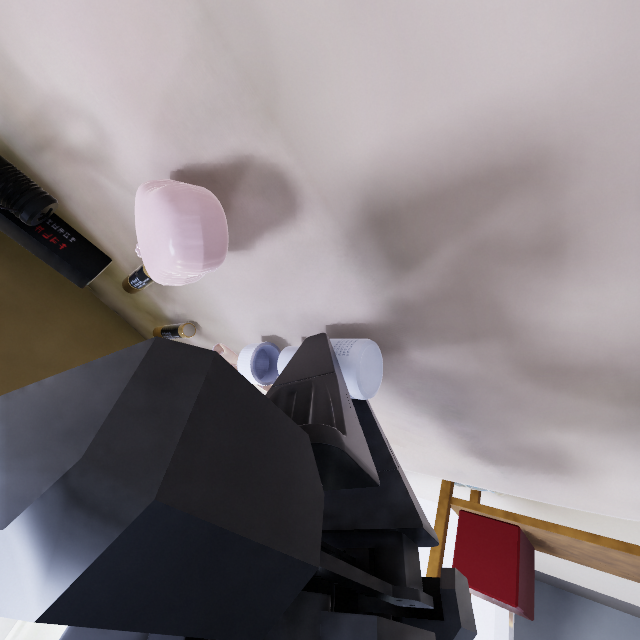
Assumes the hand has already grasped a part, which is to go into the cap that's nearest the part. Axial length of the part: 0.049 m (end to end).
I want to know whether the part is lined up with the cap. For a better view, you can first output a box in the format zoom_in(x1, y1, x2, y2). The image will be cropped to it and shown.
zoom_in(210, 300, 400, 490)
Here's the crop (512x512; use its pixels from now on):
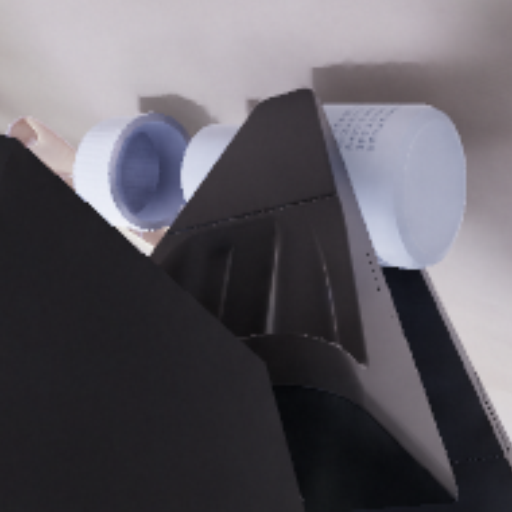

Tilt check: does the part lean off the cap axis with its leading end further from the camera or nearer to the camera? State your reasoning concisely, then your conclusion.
If it were straight, the part would be seen about 45° from end-on
It's seen about 48° from end-on
Its tail end leans 48 - 45 = 3° further from the camera, so its leading end points nearer to the camera
Answer: Nearer

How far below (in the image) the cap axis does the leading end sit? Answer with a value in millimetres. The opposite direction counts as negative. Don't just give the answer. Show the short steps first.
Leading end at x=215, y=172, cap at x=155, y=171
Gap along the axis ≈ 17.8 mm
Pushed straight in, it lands at x=155, y=171
Its miss has a component of 0.2 px toward the top of the picture
Scale that way ≈ 4.79 px/mm
Offset = 0.2 / 4.79 = 0.0 mm
Answer: 0.0

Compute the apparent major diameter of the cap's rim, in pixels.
101

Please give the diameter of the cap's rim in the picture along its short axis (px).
76

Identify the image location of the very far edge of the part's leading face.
x=246, y=172

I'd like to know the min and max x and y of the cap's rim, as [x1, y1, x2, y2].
[115, 121, 192, 222]

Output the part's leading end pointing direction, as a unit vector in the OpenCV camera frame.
[-0.80, 0.03, 0.59]

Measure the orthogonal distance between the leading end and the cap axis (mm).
0.1
